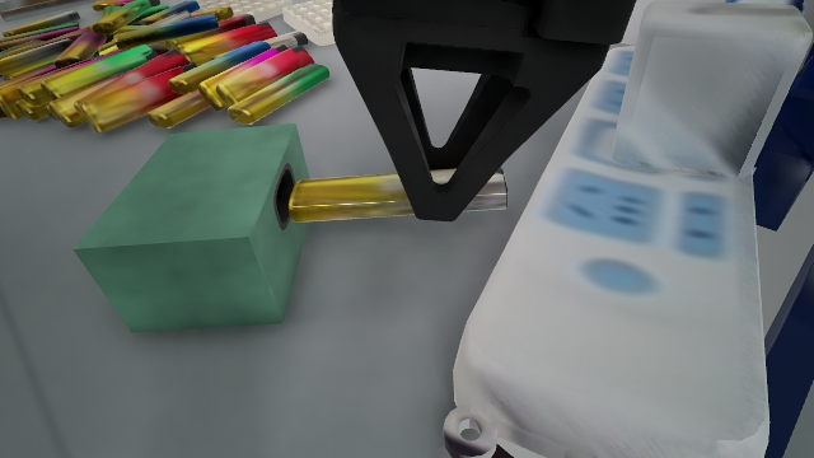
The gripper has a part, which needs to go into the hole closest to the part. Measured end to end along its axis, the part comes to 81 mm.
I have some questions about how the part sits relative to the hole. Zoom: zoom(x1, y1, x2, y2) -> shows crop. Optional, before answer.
zoom(240, 70, 450, 280)
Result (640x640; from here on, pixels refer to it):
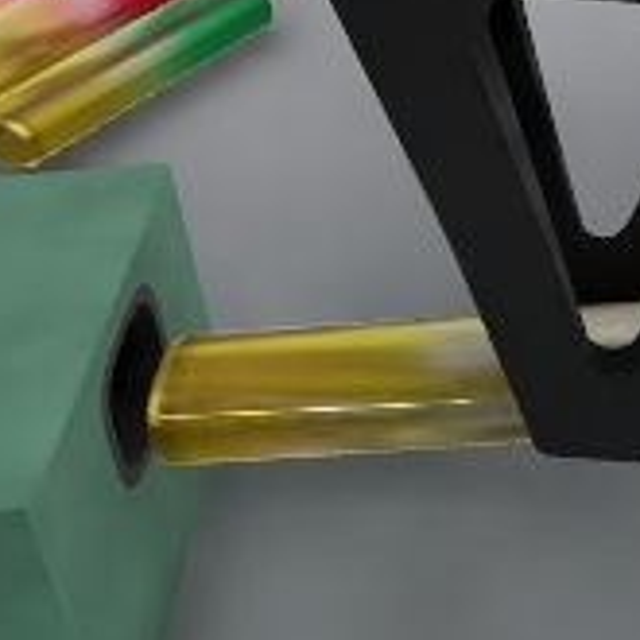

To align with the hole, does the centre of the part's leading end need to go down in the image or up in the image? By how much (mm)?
Up, 2.3 mm

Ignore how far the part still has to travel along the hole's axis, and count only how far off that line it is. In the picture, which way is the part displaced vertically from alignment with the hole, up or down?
Down

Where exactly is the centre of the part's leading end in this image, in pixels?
(163, 399)

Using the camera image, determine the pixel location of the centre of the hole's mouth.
(139, 383)

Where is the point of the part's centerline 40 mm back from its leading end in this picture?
(476, 377)

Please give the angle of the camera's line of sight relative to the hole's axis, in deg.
73 degrees

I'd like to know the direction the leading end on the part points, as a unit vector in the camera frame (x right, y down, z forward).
[-1.00, 0.06, 0.07]

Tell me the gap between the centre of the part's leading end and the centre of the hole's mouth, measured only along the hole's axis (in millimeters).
2.5 mm

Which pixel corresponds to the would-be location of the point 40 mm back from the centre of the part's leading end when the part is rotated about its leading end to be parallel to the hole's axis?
(476, 375)

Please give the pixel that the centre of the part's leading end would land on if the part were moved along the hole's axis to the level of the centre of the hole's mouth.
(144, 400)
